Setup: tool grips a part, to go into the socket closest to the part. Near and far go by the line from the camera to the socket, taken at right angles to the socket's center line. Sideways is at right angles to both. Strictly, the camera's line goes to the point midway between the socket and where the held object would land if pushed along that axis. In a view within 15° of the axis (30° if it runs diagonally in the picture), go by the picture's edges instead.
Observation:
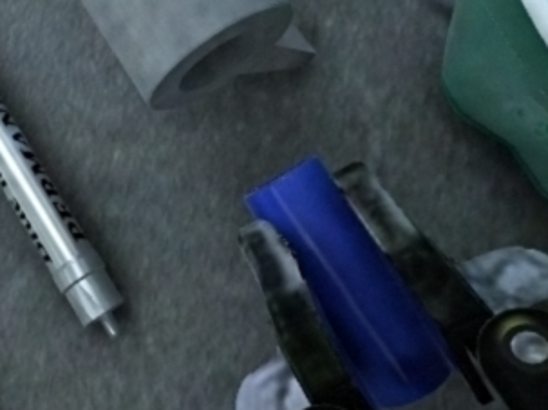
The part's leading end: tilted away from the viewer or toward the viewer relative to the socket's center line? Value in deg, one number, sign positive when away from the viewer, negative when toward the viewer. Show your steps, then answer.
If it were straight, the part would be seen about 85° from end-on
It's seen about 91° from end-on
Its back end leans 91 - 85 = 6° away from the viewer, so its leading end points toward the viewer
Answer: -6
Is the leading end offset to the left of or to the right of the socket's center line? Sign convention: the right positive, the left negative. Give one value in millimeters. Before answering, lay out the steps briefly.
Leading end at [279, 176], socket at [221, 61]
Gap along the axis ≈ 27.6 mm
Pushed straight in, it lands at [202, 65]
Its miss has a component of 17.8 px to the left
Scale that way ≈ 4.73 px/mm
Offset = 17.8 / 4.73 = 3.8 mm
Answer: -3.8
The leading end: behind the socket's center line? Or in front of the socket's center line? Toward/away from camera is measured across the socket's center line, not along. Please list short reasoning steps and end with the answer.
Leading end at [279, 176], socket at [221, 61]
Gap along the axis ≈ 27.6 mm
Pushed straight in, it lands at [202, 65]
Its miss has a component of 8.0 px toward the viewer
Scale that way ≈ 1.3 px/mm
Offset = 8.0 / 1.3 = 6.2 mm
Answer: in front
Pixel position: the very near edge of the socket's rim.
[213, 49]
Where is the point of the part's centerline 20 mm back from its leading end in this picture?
[337, 267]
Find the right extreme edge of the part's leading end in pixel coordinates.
[316, 153]
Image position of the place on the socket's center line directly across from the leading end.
[296, 168]
